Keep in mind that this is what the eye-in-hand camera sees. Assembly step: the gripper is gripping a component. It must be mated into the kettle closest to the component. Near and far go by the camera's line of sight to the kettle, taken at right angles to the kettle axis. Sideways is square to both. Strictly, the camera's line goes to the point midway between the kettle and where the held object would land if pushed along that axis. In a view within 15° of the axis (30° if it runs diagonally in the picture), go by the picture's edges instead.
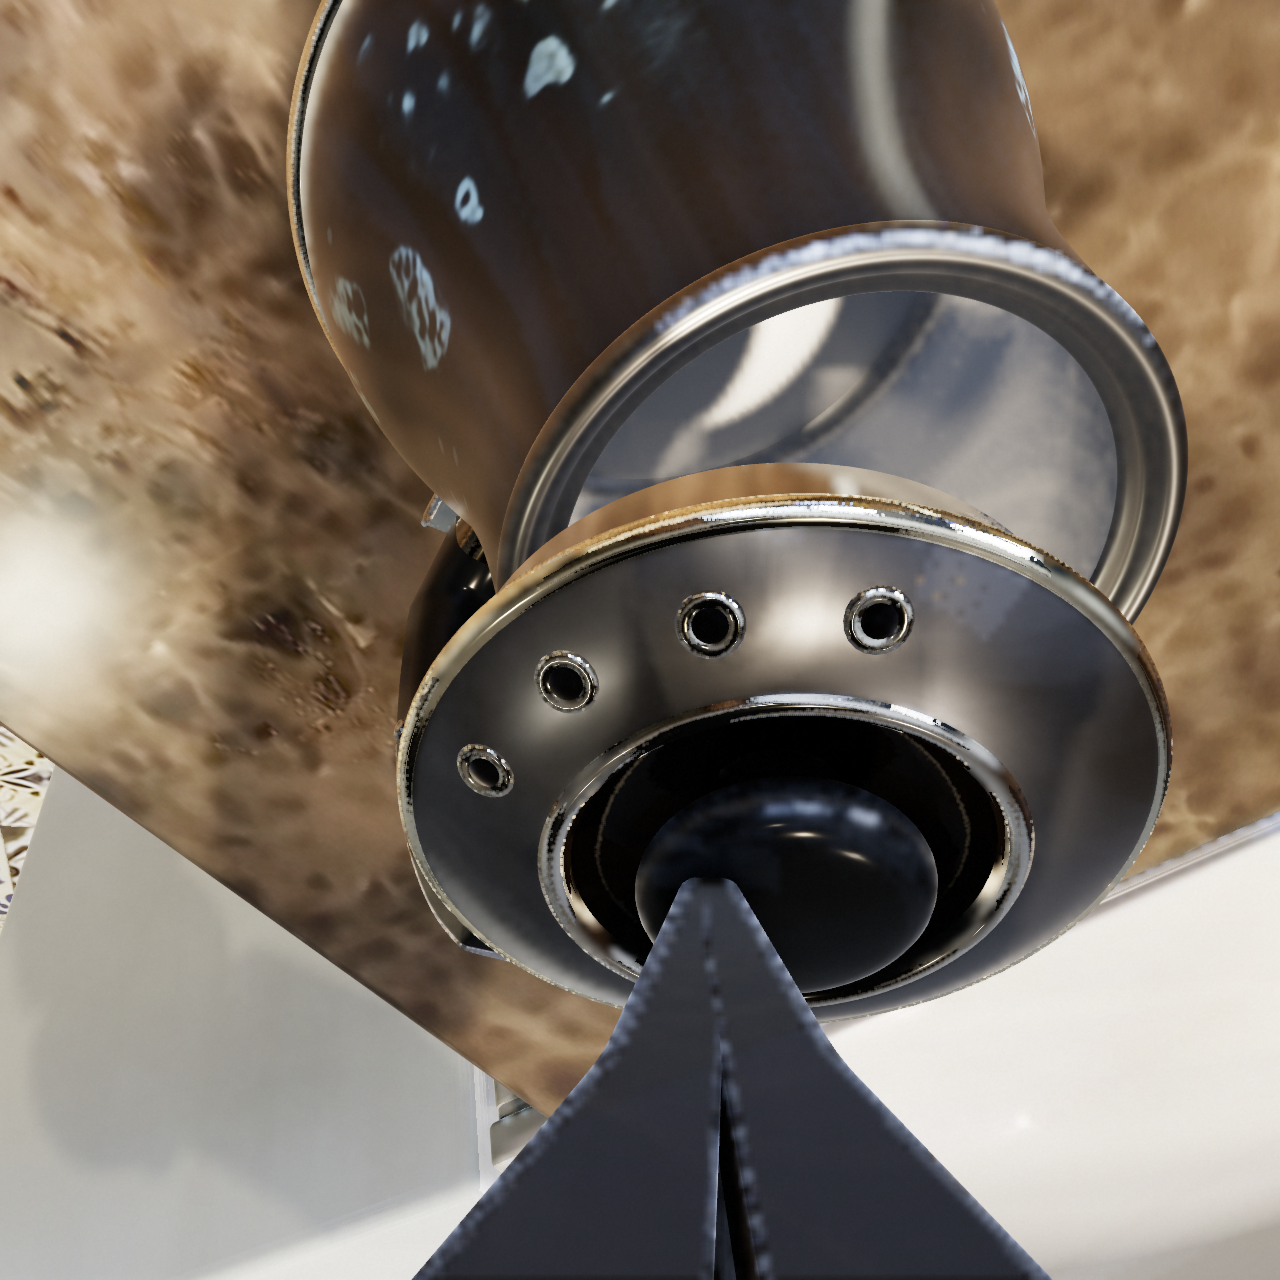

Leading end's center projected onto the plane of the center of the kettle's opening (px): (725, 606)
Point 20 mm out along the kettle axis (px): (905, 686)
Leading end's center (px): (766, 720)
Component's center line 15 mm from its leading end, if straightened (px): (802, 818)
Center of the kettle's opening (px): (853, 585)
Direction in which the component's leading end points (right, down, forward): [0.01, -0.65, 0.76]
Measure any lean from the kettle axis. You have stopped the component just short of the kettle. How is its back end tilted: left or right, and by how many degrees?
Left, 10°
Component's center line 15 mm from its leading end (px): (777, 821)
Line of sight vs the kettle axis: 42 degrees
